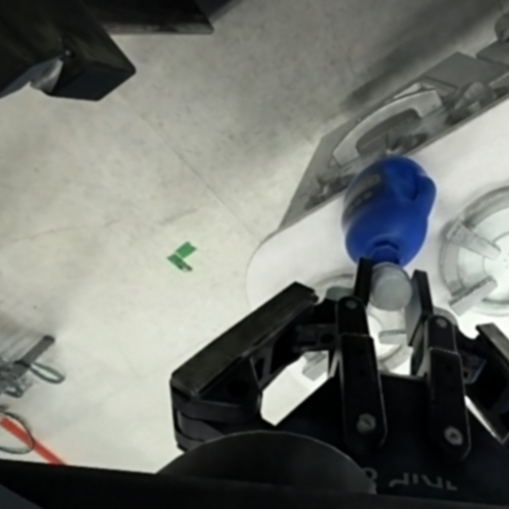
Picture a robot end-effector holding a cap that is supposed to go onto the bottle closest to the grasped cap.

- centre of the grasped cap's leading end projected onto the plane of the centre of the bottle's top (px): (385, 260)
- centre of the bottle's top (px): (384, 260)
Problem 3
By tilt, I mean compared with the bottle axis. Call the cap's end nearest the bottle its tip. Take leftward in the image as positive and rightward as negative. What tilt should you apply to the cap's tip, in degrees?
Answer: -7°
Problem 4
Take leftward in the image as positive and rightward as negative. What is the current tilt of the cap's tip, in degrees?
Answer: 7°
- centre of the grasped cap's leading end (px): (386, 285)
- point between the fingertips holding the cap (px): (389, 279)
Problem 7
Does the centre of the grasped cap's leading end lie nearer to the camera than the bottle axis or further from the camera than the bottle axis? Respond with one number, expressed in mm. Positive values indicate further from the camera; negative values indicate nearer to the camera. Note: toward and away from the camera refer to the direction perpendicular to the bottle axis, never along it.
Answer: 0
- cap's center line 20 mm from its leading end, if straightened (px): (386, 308)
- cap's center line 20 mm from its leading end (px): (391, 291)
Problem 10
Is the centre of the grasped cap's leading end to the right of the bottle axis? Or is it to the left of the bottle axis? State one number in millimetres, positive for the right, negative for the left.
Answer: 0
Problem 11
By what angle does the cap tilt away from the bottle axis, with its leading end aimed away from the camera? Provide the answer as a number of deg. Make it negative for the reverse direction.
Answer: 26
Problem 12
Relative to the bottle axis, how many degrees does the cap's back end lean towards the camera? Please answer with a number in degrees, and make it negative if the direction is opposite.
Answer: 26
